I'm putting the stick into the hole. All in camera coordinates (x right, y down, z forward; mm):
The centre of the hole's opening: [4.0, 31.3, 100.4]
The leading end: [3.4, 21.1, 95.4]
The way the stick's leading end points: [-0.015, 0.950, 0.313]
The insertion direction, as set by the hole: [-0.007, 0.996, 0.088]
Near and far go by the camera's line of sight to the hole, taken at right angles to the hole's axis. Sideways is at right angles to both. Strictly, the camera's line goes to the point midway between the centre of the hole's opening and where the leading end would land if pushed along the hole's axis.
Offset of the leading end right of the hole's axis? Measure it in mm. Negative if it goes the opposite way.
-0.5

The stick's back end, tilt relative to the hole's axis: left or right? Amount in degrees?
1 degree right

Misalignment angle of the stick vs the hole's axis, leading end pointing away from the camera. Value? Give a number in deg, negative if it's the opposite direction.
13

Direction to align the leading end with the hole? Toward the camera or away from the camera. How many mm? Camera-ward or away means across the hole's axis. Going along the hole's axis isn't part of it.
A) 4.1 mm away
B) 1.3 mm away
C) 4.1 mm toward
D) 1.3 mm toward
A
